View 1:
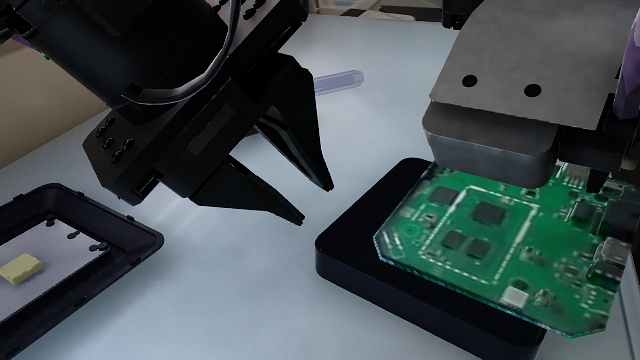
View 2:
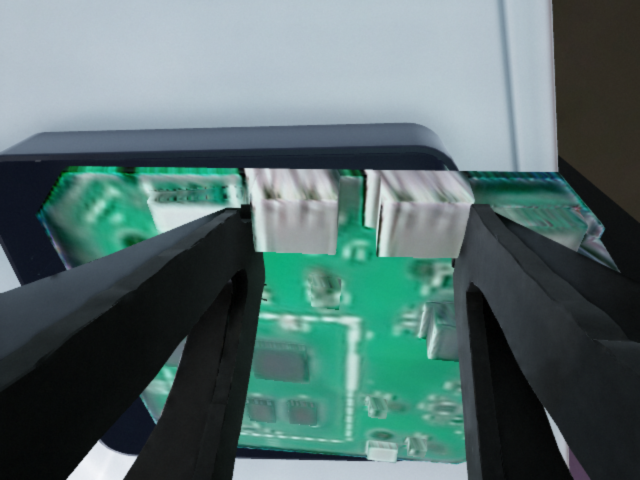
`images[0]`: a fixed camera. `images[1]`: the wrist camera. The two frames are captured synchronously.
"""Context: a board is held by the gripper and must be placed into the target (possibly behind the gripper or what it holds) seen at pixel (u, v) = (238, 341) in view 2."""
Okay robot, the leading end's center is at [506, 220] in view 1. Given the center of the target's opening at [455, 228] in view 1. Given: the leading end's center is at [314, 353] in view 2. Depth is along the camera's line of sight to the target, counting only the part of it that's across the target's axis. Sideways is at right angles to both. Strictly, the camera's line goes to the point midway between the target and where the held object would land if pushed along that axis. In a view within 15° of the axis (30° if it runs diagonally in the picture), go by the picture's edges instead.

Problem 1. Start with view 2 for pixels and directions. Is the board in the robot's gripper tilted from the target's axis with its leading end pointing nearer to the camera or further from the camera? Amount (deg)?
Nearer, 9°

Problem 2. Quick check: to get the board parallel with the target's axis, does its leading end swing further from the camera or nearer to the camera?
Further

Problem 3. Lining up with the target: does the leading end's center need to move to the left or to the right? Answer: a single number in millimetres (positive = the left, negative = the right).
19.8

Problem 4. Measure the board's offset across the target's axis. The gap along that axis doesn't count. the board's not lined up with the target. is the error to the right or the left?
to the right

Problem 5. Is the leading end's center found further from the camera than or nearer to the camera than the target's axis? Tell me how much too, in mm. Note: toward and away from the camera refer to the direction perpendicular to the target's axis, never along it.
Nearer, 11.9 mm

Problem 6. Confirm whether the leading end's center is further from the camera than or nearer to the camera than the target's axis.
Nearer

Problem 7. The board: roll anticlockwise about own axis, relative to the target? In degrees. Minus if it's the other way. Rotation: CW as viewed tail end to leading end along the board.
0

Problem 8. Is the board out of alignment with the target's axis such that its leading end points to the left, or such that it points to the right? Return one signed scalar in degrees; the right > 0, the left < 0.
1
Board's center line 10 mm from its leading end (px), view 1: [508, 205]
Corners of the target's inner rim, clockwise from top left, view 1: [309, 246], [408, 155], [588, 213], [533, 353]
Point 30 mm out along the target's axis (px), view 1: [464, 180]
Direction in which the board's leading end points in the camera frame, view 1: [0.14, 0.77, 0.62]
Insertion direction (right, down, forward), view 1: [0.01, 0.83, 0.55]
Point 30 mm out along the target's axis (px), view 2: [210, 439]
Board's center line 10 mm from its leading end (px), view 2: [309, 390]
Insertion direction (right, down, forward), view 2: [0.05, -0.52, 0.85]
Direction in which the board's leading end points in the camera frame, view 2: [0.09, -0.64, 0.76]
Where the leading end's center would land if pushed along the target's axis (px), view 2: [316, 322]
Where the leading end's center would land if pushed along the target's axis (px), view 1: [501, 237]

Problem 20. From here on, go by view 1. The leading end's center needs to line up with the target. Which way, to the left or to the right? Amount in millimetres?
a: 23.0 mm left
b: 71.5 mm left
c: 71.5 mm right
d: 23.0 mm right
a
